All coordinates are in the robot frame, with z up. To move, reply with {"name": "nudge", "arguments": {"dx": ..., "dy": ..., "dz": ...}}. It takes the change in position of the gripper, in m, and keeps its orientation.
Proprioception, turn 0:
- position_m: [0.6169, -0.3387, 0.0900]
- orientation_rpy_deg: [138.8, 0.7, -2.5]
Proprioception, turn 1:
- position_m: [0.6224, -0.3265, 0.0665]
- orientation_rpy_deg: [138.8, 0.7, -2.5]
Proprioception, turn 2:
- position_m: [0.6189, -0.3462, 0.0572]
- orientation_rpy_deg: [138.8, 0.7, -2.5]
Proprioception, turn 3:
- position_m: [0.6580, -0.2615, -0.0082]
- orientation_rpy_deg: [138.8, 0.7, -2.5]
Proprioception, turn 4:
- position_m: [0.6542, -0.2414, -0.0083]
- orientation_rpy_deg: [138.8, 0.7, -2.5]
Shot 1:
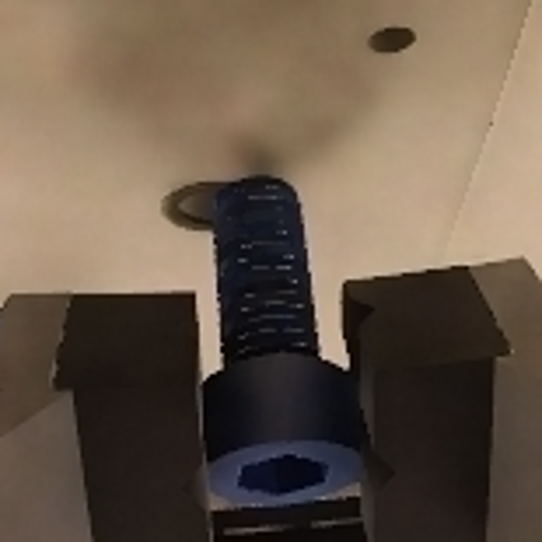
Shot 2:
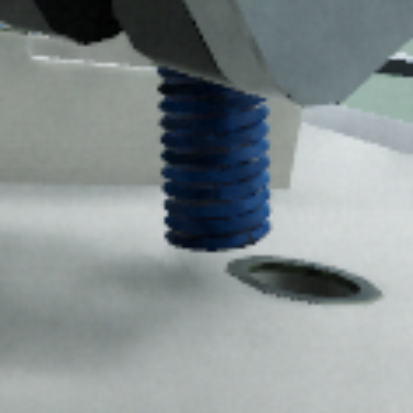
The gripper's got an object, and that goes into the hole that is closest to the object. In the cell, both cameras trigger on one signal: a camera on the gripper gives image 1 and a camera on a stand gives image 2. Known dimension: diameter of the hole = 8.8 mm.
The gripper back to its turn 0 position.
{"name": "nudge", "arguments": {"dx": -0.0373, "dy": -0.0973, "dz": 0.0983}}
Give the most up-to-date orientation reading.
[138.8, 0.7, -2.5]
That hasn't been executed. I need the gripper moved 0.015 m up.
{"name": "nudge", "arguments": {"dx": 0.0000, "dy": 0.0000, "dz": 0.0150}}
